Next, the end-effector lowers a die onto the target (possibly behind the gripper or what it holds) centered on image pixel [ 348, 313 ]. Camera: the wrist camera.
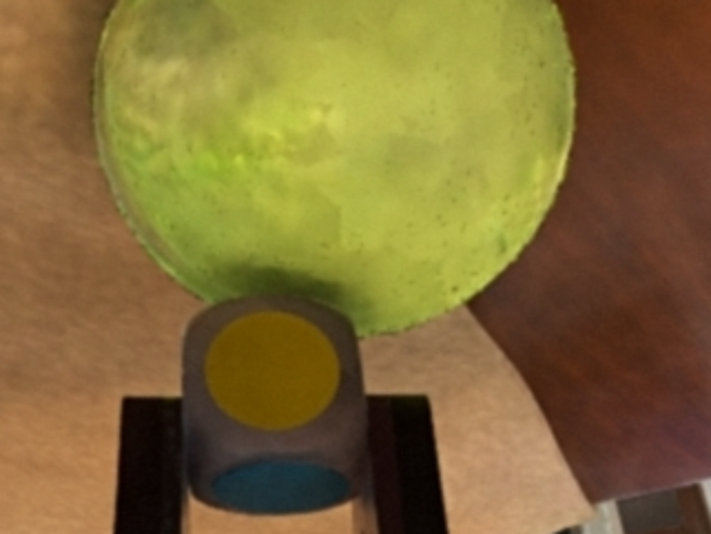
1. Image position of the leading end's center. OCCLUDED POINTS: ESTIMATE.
(268, 331)
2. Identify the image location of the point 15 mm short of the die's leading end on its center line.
(273, 451)
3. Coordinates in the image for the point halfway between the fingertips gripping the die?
(273, 435)
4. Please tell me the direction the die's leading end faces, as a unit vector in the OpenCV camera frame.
[-0.02, -0.77, 0.63]
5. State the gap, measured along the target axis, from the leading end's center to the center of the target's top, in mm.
2.7 mm
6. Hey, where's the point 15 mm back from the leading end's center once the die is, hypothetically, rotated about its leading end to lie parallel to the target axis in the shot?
(273, 453)
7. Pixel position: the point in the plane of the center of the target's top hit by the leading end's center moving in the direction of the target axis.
(267, 311)
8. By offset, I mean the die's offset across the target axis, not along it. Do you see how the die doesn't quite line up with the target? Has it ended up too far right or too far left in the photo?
It's ended up too far left.
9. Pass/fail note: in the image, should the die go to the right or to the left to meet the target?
To the right
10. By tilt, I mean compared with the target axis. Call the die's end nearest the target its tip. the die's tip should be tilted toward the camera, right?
yes
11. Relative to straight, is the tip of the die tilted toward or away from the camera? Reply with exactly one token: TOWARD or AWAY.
AWAY
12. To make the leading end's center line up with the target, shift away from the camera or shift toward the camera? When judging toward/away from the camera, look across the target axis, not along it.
away
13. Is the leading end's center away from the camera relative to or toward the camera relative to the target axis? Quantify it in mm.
toward, 2.0 mm
